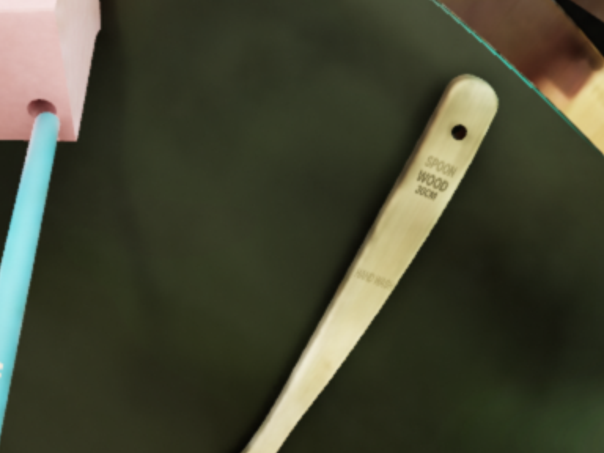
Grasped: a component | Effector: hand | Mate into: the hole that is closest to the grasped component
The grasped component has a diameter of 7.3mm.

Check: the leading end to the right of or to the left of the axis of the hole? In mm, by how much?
Right, 2 mm
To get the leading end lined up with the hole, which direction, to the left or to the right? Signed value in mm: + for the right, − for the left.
-2
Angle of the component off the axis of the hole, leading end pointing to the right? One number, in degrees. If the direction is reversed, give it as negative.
0
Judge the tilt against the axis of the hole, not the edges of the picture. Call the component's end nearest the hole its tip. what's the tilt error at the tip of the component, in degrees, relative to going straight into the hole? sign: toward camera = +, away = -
-10°
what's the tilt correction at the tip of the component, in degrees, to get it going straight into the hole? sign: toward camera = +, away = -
+10°
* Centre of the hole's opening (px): (41, 110)
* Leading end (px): (47, 120)
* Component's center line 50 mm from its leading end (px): (21, 242)
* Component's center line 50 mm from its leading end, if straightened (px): (16, 264)
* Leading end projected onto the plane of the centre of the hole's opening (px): (50, 110)
